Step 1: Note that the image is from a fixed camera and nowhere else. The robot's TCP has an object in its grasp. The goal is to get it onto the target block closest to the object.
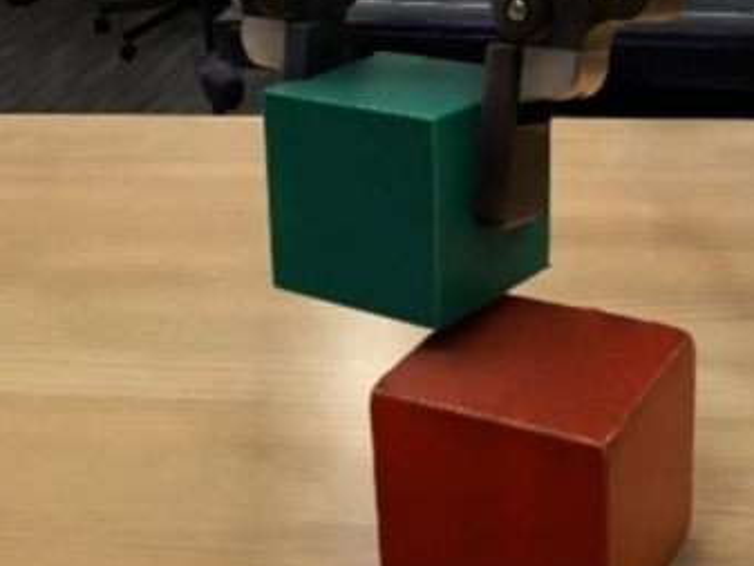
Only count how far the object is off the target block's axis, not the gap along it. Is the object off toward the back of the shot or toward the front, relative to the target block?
Toward the back

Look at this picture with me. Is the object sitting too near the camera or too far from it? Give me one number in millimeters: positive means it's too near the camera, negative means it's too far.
-32.5 mm

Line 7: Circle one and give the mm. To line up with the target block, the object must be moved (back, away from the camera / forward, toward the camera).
Forward, toward the camera, 32.5 mm

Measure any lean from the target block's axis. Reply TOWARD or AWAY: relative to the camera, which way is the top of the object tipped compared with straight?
AWAY

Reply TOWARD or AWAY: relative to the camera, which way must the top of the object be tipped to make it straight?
TOWARD

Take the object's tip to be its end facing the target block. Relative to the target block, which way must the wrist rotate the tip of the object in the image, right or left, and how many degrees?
Right, 2 degrees

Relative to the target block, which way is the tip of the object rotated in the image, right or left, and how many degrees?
Left, 2 degrees

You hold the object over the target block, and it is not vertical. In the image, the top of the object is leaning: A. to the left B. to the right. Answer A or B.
B

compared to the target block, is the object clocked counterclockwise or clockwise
clockwise

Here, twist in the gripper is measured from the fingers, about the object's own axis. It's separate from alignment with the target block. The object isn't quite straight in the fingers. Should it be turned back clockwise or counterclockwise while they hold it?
It should be turned back counterclockwise, 6 degrees.

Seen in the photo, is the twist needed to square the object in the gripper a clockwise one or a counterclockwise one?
It's a counterclockwise twist.

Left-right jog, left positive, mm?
-25.4 mm
